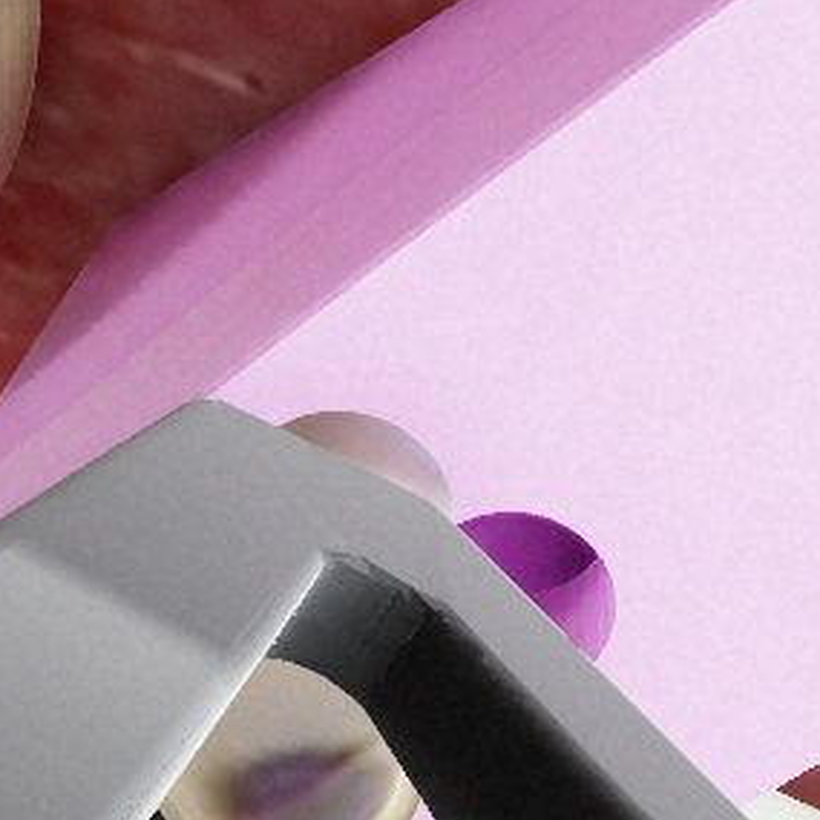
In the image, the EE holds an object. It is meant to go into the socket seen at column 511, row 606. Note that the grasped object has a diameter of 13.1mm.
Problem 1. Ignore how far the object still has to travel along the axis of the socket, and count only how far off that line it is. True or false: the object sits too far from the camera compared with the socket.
False

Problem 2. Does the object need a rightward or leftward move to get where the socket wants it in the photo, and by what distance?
Rightward, 11.6 mm

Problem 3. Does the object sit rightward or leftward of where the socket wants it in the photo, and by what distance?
Leftward, 11.6 mm
